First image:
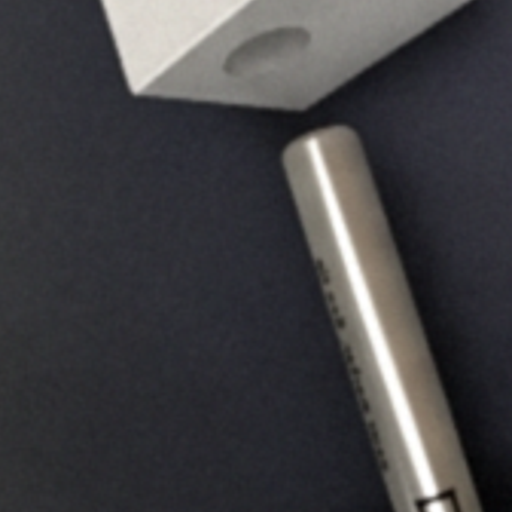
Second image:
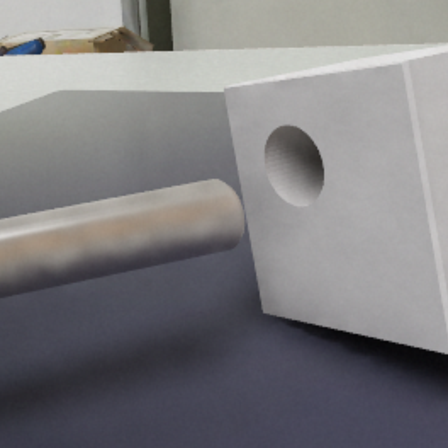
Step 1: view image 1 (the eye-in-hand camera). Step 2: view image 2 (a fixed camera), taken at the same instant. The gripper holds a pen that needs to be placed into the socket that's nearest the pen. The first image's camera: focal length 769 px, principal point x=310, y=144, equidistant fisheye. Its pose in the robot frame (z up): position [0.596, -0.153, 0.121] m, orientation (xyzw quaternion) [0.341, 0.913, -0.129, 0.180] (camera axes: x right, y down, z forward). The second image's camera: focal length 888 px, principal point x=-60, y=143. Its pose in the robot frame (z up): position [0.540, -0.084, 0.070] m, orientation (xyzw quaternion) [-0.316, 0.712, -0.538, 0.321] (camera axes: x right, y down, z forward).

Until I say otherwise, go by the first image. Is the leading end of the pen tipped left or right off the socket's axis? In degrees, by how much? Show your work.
Leading end at x=317, y=140
30 mm back along its center line: x=387, y=353
If it were straight, that would be at x=404, y=346
The difference has a component of 18.3 px left
At about 7.74 px/mm, that's 18.3 / 7.74 = 2.4 mm
Its back end leans asin(2.4 / 30) = 5° that way, so its leading end points right
Final answer: Right, 5 degrees
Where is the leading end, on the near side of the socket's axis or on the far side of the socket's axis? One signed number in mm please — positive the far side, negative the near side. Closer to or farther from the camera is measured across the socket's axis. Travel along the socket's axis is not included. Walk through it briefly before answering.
The first image: leading end at x=317, y=140, socket at x=267, y=52
The second image: leading end at x=226, y=213, socket at x=292, y=165
Let g be the gap along the axis, d the offset away from the first image's camera, and s the offset to the right in the first image
s ≈ 1.8 mm
In the first image it looks 13.6 mm out along the axis: 0.91 g + 0.41 d = 13.6
In the second image it looks 4.5 mm across the axis (down is positive): 0.76 d + 0.65 s = 4.5
Solving: g = 13.0 mm, d = 4.4 mm
Final answer: 4.4
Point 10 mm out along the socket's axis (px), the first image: x=293, y=116
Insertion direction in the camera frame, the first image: [-0.37, -0.88, 0.28]
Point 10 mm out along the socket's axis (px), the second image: x=240, y=178
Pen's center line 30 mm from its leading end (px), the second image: x=42, y=250
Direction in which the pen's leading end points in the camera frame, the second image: [0.95, -0.15, 0.27]
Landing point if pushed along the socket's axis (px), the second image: x=294, y=195
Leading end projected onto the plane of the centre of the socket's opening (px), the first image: x=283, y=59
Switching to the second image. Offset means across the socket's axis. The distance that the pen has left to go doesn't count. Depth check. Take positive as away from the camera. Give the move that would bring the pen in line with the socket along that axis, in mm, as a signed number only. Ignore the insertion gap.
-1.6
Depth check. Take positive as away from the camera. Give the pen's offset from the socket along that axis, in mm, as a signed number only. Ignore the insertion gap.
+1.6
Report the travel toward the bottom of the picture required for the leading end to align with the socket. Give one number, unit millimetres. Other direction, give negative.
-4.5
